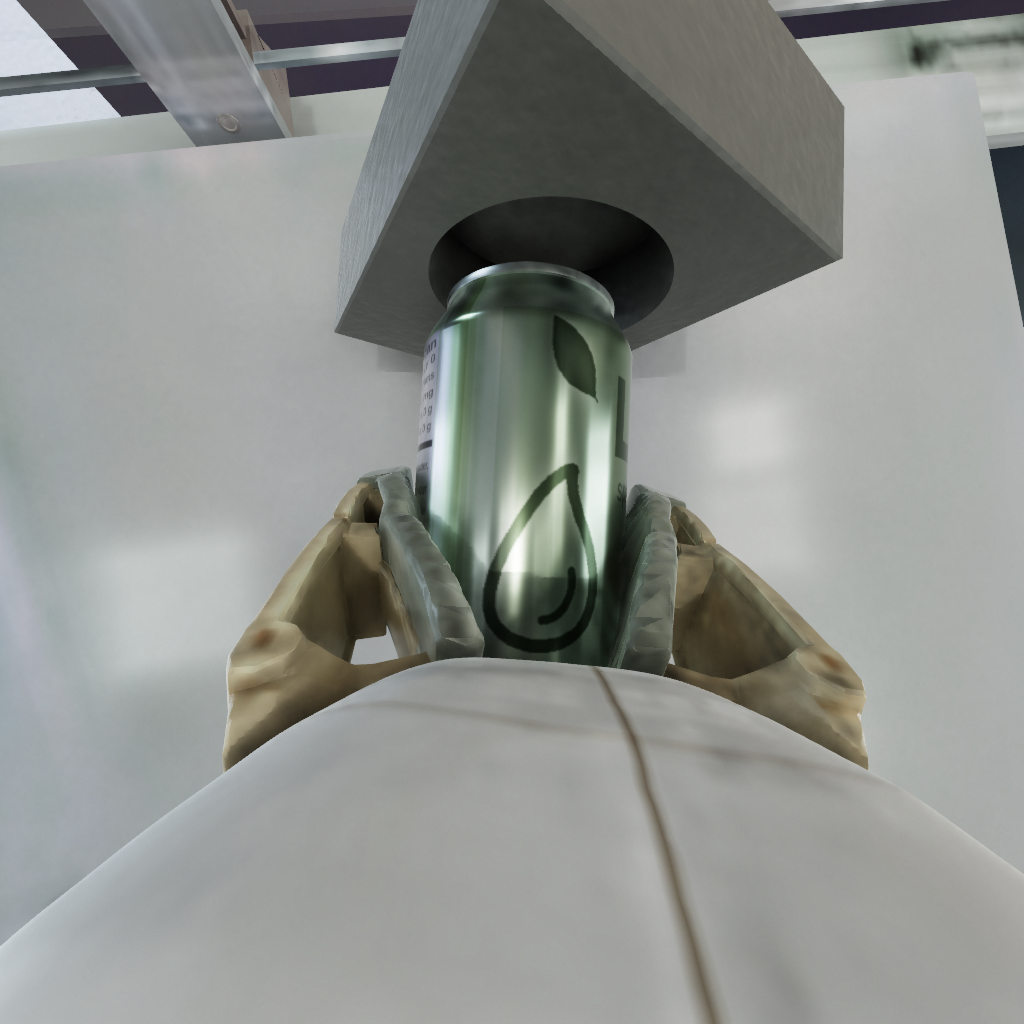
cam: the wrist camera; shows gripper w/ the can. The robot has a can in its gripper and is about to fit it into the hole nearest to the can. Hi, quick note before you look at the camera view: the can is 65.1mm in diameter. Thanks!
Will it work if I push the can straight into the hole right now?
No. Shift the can 5 mm right and 9 mm to the near side. Then slide it straight in.
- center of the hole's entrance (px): x=548, y=290
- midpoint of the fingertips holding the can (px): x=520, y=492
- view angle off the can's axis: 62°
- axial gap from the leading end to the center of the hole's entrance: 2 mm
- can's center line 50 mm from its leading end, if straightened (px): x=522, y=466
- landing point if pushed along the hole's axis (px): x=530, y=306
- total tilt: 0°
